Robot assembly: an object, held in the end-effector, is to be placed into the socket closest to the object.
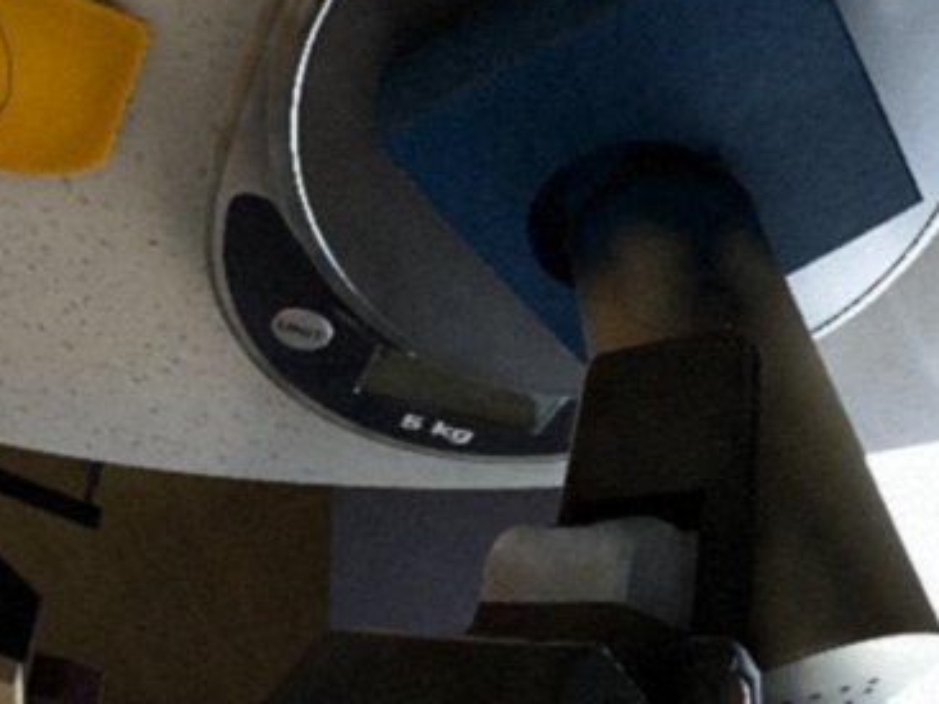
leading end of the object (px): (663, 237)
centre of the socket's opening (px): (630, 223)
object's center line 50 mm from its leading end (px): (741, 483)
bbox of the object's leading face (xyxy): [566, 160, 756, 304]
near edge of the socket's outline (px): (607, 144)
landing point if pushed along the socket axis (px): (659, 226)
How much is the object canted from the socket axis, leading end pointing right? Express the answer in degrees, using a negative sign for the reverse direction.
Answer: 0
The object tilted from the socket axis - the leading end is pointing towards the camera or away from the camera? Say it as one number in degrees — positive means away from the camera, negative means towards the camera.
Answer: +1
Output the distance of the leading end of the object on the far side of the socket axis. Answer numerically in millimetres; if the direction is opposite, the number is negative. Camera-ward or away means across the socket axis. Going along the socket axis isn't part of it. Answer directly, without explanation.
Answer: +2.5
